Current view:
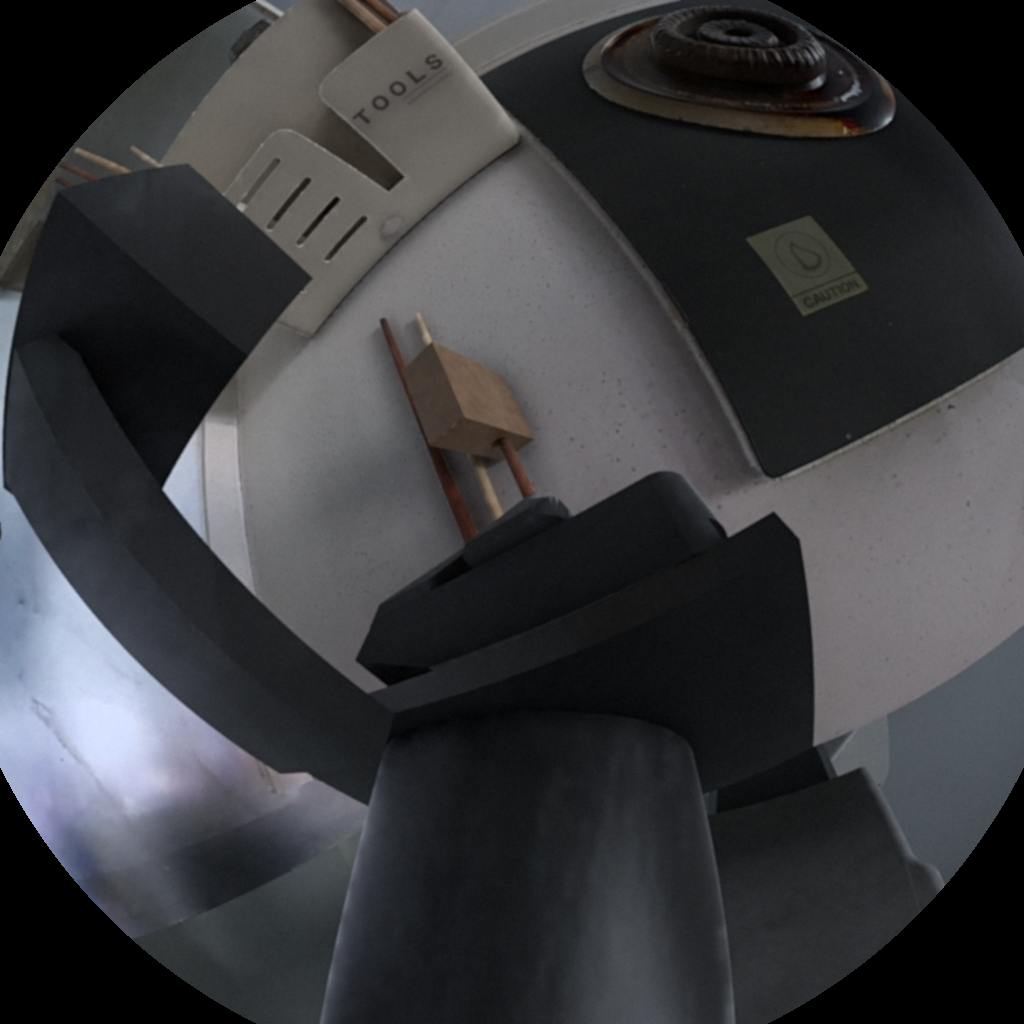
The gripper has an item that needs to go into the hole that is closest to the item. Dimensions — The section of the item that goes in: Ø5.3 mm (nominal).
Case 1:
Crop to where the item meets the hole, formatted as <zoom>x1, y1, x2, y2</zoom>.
<zoom>450, 420, 550, 520</zoom>
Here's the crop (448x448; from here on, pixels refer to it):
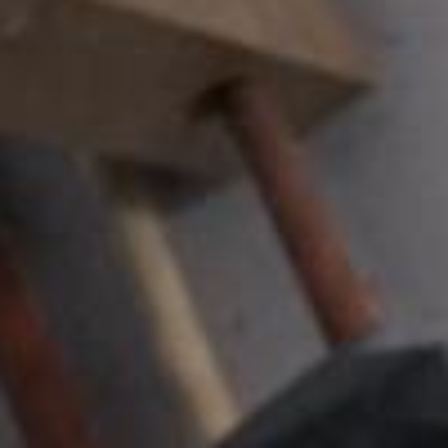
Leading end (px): [238, 92]
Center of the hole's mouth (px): [219, 100]
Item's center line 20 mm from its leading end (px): [328, 283]
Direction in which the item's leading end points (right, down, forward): [-0.40, -0.89, 0.24]
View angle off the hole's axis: 66°
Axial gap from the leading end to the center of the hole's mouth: 0.8 mm
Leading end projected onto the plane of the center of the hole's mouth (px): [235, 85]
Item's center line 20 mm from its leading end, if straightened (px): [327, 283]
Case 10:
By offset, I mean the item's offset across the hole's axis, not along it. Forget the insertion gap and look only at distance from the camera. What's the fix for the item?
Move it away from the camera.
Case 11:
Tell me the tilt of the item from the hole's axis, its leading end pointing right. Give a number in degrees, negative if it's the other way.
0
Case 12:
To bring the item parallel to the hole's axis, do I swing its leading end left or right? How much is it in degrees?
0°
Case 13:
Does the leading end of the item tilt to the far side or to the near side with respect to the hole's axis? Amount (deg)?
Near side, 1°
